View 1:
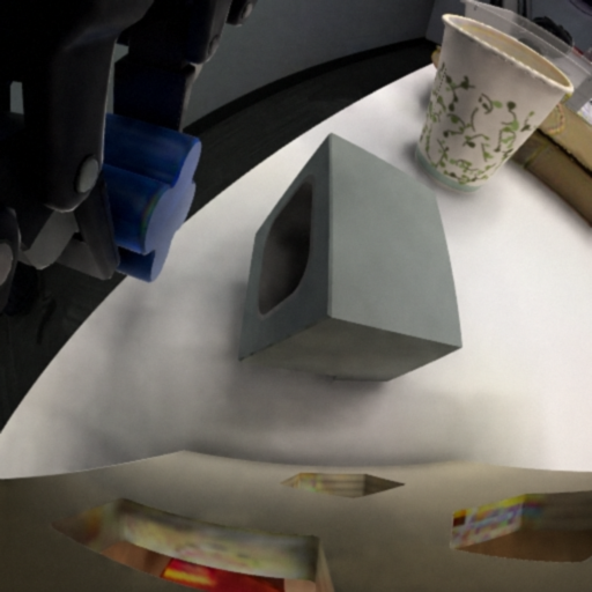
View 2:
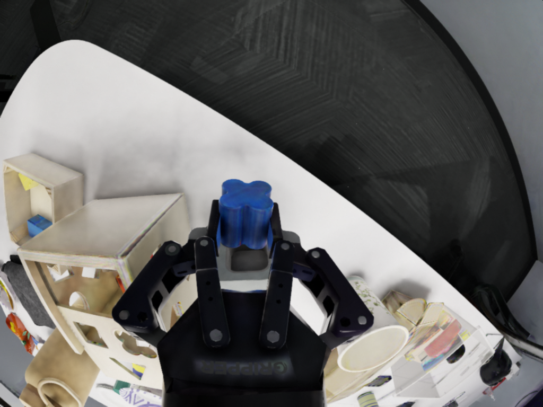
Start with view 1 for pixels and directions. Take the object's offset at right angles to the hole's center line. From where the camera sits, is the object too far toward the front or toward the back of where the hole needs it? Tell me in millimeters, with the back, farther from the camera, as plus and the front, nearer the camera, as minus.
-1.9 mm

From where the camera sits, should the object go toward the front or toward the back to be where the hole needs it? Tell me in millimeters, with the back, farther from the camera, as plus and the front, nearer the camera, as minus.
+1.9 mm

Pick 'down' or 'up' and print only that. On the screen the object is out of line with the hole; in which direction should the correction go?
down

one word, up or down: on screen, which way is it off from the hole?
up

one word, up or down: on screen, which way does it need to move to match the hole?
down

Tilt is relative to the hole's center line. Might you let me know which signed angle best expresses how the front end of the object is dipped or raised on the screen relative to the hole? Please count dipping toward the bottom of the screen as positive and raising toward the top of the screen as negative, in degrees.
+3.1°

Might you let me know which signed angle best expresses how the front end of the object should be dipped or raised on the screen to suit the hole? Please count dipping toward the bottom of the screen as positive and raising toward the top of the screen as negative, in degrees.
-3.1°

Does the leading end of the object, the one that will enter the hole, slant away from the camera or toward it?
toward

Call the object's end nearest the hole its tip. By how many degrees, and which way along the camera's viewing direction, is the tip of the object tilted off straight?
9.4° toward the camera
